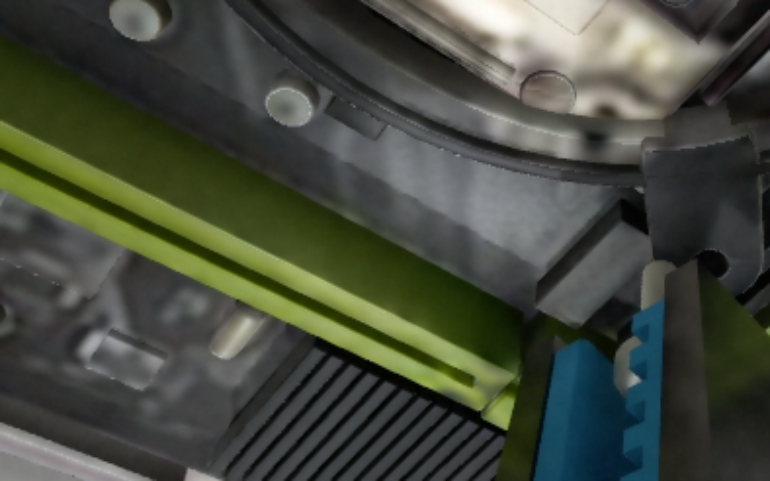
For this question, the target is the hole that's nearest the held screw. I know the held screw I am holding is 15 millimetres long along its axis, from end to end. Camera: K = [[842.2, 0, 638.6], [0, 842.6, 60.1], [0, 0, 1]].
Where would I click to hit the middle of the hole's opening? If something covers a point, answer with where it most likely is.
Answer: [709, 266]
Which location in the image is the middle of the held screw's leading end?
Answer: [661, 271]
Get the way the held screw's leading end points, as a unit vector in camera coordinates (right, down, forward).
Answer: [0.04, -0.49, 0.87]
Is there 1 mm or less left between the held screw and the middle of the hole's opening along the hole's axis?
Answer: Yes
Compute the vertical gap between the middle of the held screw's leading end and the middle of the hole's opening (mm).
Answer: 0
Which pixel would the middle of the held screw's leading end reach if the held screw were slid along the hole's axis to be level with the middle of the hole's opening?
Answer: [660, 268]
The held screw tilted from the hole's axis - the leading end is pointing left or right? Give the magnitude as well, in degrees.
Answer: 4.5° right
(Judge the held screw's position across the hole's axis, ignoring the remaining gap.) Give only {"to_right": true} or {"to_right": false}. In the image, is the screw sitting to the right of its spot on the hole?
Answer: {"to_right": false}
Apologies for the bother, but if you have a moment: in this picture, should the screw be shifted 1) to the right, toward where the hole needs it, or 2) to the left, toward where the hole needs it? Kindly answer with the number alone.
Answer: 1
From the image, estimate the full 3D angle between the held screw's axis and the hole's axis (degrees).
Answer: 4.6
